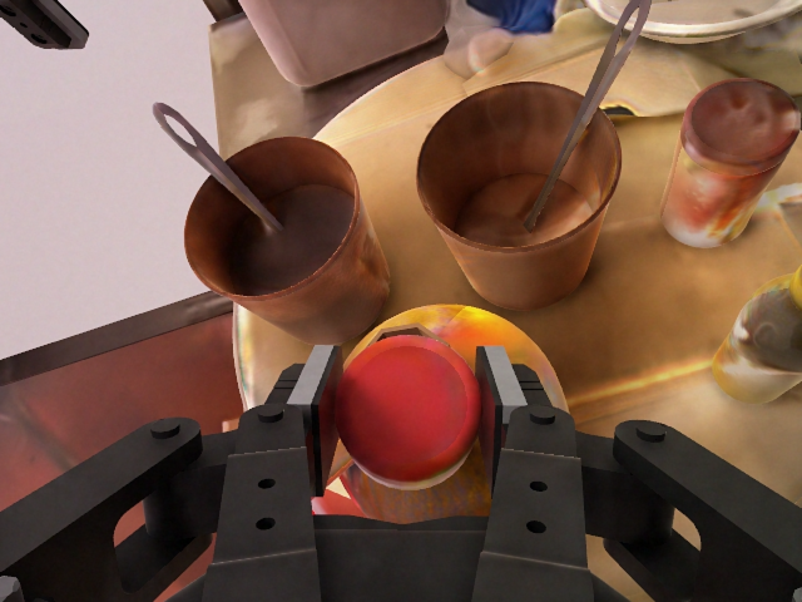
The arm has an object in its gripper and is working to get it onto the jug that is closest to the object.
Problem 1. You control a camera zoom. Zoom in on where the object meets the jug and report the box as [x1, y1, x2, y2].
[230, 260, 560, 590]
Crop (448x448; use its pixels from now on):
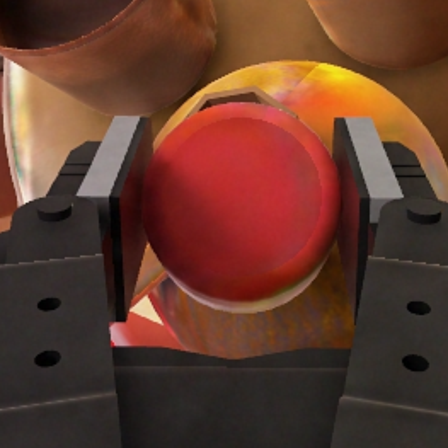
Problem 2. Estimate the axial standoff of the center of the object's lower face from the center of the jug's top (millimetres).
7.1
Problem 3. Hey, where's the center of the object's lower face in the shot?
(242,219)
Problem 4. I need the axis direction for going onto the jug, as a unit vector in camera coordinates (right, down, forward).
[0.24, 0.39, 0.89]
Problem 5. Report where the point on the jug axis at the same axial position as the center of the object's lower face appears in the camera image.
(227,140)
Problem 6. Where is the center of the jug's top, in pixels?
(235,150)
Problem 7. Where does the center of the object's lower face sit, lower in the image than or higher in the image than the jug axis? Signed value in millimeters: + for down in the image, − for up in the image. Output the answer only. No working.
16.6
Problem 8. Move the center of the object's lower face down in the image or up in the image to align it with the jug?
up
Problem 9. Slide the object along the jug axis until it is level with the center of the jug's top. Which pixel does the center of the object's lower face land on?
(250,226)
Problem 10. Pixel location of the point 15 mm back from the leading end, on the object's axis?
(242,202)
